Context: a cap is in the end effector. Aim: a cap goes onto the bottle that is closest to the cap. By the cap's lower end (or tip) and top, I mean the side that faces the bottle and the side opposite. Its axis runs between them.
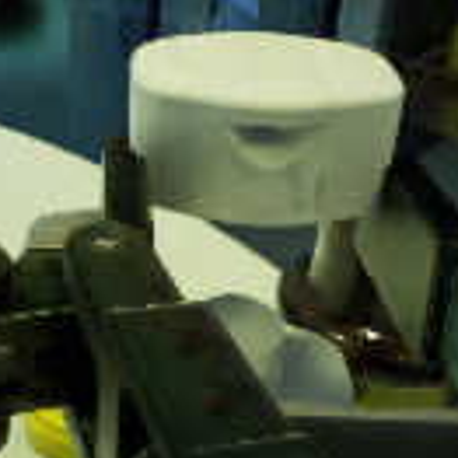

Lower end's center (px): [252, 178]
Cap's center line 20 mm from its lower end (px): [263, 80]
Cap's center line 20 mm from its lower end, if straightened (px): [263, 79]
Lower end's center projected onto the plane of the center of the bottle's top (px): [238, 320]

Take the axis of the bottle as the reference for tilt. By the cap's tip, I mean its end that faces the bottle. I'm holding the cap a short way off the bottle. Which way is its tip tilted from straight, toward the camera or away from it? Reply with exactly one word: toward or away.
away

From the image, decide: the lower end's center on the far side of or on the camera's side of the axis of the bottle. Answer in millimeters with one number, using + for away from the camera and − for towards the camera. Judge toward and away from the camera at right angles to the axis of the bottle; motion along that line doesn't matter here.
+0.5

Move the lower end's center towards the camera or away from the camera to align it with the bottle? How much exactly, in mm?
Towards, 0.5 mm
